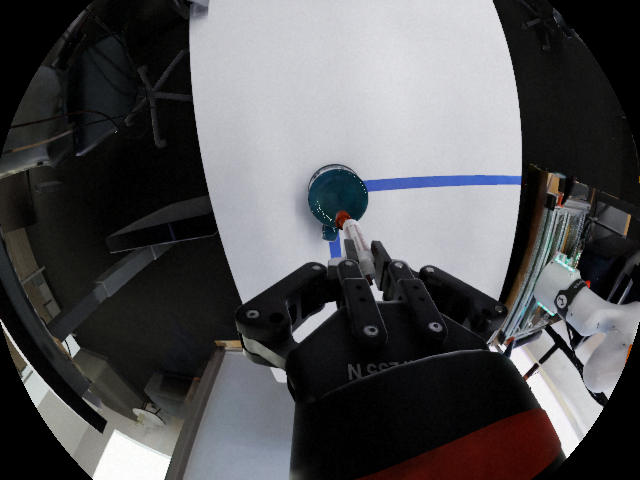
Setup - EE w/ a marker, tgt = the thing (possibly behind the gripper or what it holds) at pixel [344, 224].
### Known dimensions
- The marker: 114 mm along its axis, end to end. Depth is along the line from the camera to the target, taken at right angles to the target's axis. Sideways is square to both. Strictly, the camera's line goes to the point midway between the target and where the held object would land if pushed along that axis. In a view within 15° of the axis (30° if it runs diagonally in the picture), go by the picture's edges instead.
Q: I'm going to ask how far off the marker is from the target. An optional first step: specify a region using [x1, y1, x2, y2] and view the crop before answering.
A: [290, 170, 390, 270]
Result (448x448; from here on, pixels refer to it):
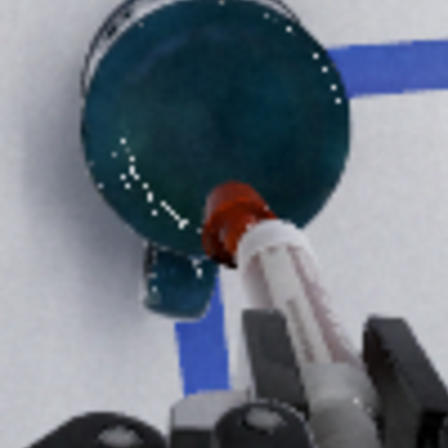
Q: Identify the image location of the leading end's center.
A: (273, 255)
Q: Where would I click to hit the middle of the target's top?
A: (243, 242)
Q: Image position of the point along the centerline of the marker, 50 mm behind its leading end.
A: (301, 336)
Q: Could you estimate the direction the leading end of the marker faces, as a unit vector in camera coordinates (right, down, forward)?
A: [0.02, -0.36, 0.93]
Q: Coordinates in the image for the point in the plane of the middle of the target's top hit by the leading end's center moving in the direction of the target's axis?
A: (272, 253)
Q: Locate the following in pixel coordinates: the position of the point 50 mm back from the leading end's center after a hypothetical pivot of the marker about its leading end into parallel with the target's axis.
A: (304, 341)
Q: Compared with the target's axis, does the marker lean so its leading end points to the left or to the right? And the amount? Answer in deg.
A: 0°
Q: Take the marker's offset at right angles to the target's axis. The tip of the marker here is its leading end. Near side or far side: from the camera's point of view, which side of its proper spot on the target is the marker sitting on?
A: Far side
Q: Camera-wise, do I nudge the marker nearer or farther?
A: nearer
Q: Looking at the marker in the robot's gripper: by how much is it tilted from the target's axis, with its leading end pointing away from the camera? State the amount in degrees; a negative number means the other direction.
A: 1
